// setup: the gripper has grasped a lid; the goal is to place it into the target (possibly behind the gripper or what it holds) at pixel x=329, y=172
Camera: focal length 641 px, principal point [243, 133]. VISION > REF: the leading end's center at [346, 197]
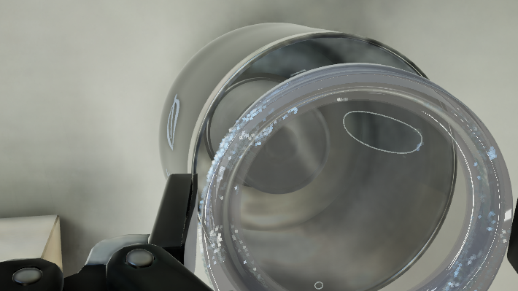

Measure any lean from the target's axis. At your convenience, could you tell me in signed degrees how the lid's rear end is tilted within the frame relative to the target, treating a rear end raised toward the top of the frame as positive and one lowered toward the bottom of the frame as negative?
-11°
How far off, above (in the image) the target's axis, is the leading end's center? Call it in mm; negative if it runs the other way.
-4.5
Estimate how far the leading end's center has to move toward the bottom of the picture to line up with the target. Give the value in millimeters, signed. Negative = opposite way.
-4.5
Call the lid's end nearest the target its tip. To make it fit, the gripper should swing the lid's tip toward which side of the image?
Left
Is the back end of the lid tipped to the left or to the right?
left
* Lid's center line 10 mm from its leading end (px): [353, 214]
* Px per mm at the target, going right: 3.4
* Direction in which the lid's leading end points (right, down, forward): [0.00, -0.32, 0.95]
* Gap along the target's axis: 12.2 mm
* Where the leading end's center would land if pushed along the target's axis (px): [332, 187]
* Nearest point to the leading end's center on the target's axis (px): [343, 181]
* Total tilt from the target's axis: 15°
